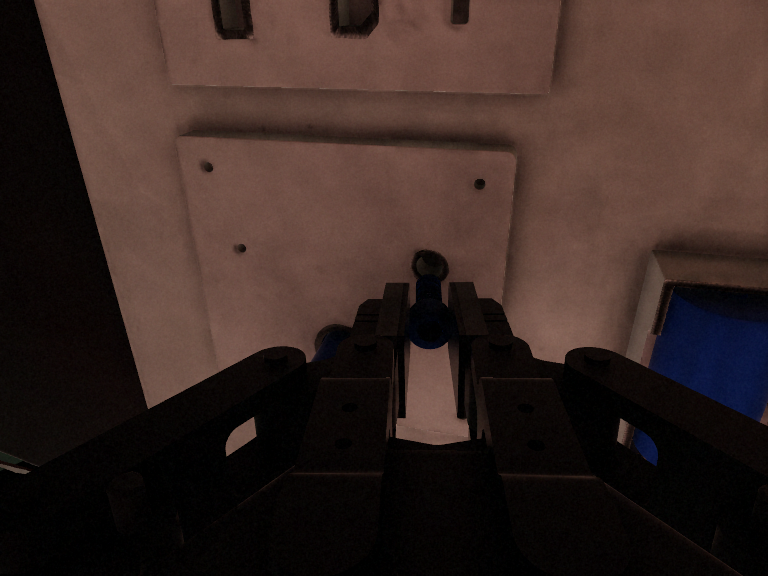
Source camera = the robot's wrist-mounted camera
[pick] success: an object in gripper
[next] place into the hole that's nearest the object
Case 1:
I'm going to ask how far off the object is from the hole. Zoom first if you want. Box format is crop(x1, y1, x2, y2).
crop(380, 230, 510, 360)
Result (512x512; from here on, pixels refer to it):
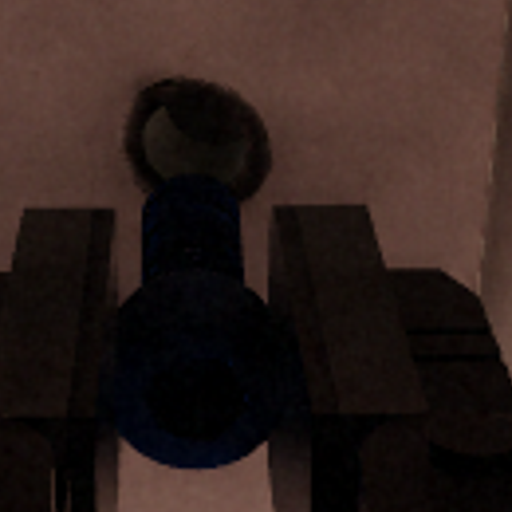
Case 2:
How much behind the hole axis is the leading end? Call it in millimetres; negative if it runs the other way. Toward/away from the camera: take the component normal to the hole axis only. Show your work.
Leading end at (190, 214), hole at (194, 147)
Gap along the axis ≈ 4.2 mm
Pushed straight in, it lands at (198, 191)
Its miss has a component of 39.9 px away from the viewer
Scale that way ≈ 10.52 px/mm
Offset = 39.9 / 10.52 = 3.8 mm
Answer: 3.8
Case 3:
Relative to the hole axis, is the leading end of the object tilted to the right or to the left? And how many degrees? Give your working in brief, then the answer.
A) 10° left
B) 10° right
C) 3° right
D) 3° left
Leading end at (190, 214)
20 mm back along its center line: (193, 340)
If it were straight, that would be at (144, 335)
The difference has a component of 47.6 px to the right
At about 13.43 px/mm, that's 47.6 / 13.43 = 3.5 mm
Its rear end leans asin(3.5 / 20) = 10° that way, so its leading end points to the left
Answer: A
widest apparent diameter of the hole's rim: 105 px
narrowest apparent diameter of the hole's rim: 93 px
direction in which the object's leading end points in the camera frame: [0.06, -0.48, 0.88]
